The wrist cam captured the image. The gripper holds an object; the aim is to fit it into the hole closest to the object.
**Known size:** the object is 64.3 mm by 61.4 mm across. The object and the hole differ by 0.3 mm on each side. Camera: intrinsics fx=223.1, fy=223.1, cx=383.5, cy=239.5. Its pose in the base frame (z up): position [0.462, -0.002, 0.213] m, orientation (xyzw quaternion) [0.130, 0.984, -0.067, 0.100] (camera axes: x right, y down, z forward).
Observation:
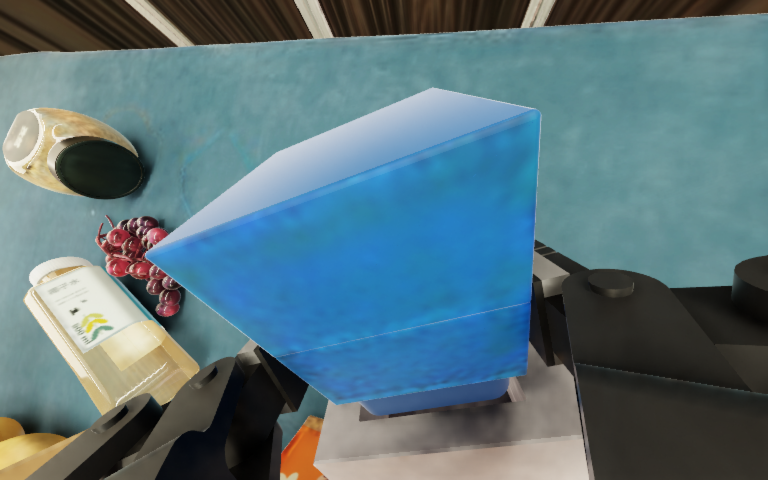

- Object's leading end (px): (422, 335)
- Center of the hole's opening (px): (426, 342)
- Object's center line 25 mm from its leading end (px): (409, 305)
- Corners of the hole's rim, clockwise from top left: (372, 310), (472, 287), (527, 400), (358, 421)
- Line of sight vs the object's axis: 31°
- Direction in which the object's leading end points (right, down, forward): [0.33, 0.76, 0.57]
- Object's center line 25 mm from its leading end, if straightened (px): (408, 297)
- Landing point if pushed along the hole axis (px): (425, 344)
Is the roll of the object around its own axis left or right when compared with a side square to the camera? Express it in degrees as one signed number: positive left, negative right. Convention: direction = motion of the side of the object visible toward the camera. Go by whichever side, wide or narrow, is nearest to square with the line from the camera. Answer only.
13
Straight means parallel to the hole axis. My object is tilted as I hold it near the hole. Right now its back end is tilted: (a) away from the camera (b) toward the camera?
b
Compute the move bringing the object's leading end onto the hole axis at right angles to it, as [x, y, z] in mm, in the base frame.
[-0.7, -0.6, -0.9]
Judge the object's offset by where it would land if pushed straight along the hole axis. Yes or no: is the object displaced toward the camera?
Yes
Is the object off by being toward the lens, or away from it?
Toward the lens, 1.0 mm.
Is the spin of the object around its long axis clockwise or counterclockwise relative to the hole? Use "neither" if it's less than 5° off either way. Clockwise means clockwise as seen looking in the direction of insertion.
neither
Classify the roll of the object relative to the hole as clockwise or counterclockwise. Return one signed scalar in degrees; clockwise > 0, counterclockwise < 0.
-1
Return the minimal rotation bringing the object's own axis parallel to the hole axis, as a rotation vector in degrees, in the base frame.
[10, 0, 0]
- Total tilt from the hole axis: 10°
